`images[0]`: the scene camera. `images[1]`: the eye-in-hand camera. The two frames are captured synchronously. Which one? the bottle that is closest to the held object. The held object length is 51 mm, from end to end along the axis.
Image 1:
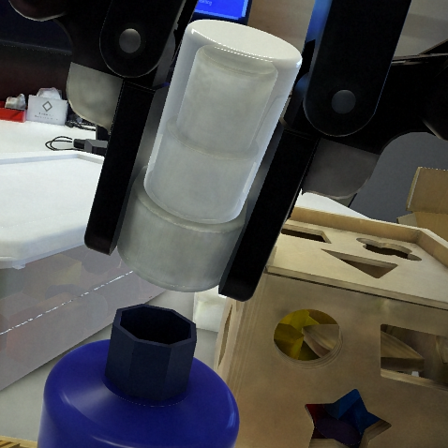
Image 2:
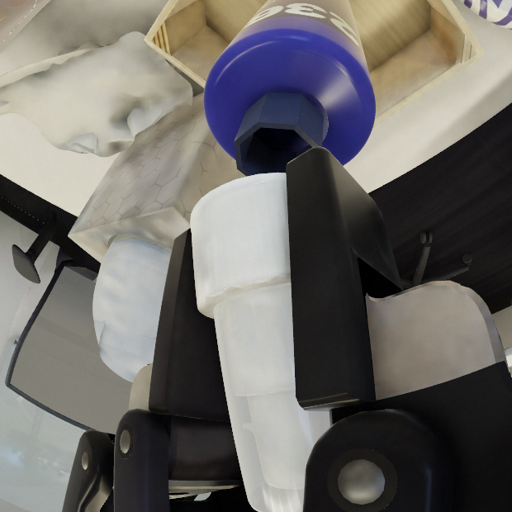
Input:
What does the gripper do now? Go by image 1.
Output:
Tilt the held object's rear end 6 deg left and 19 deg farther from the camera, pivoting on its leading end. Shift the held object 1.0 mm left and 1.3 mm closer to the camera. Then guide it straight on.
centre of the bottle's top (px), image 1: [155, 323]
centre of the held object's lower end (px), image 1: [172, 251]
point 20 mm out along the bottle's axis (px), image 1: [169, 248]
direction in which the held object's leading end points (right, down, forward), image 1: [-0.21, 0.78, 0.59]
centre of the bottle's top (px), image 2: [277, 159]
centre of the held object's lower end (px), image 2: [262, 217]
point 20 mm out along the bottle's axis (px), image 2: [263, 225]
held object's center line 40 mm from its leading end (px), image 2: [305, 433]
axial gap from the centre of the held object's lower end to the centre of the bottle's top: 19.1 mm
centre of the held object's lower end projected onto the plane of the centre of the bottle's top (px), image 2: [276, 154]
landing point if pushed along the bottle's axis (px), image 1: [159, 322]
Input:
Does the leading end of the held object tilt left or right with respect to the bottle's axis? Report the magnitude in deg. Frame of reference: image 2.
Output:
left, 19 deg
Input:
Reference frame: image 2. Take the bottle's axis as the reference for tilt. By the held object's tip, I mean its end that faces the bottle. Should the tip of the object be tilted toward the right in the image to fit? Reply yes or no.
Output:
yes
